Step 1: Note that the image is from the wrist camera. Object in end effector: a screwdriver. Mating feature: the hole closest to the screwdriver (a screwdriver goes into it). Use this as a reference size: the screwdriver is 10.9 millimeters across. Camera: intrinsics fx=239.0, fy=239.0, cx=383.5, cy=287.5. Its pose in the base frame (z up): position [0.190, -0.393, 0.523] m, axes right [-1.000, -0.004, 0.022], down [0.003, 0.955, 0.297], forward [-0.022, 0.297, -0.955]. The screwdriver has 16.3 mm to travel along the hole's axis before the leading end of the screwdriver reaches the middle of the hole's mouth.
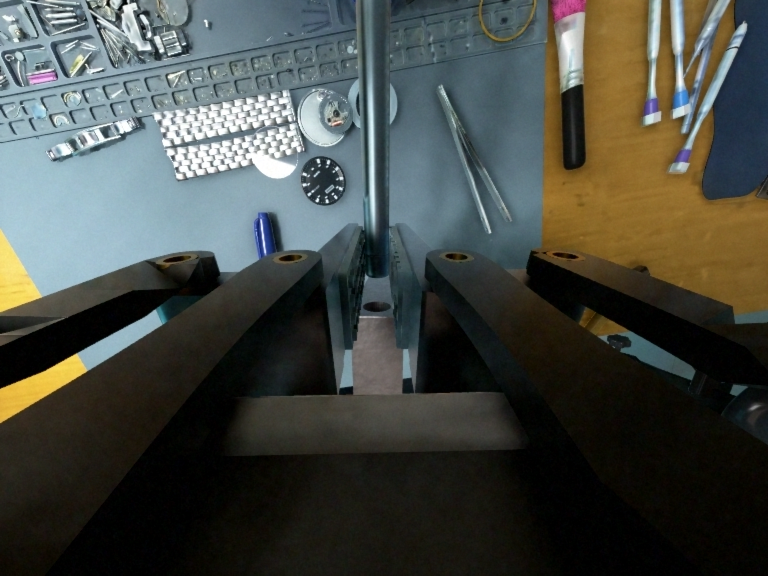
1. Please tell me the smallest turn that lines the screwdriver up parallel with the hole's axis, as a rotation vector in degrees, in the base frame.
[7, 0, 0]
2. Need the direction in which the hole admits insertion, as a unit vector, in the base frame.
[0.00, 1.00, 0.00]
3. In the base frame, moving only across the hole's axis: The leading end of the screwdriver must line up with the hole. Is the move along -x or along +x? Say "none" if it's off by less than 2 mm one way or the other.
none
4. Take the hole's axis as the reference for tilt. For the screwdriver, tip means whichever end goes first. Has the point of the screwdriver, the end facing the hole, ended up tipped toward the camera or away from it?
Away from it
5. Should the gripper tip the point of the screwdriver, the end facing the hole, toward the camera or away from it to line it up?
Toward the camera
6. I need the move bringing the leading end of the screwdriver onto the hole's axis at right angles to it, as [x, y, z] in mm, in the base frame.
[0.4, 0.0, 0.0]
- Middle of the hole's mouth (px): (376, 306)
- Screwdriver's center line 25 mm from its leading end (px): (376, 219)
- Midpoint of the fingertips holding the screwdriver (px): (377, 250)
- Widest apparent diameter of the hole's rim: 28 px
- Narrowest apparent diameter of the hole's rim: 10 px
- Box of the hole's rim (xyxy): [362, 301, 391, 312]
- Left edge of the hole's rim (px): (362, 306)
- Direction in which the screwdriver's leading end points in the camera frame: [0.00, 0.91, 0.41]
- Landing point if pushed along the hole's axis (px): (377, 306)
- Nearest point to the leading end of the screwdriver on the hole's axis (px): (376, 274)
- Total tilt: 7 degrees
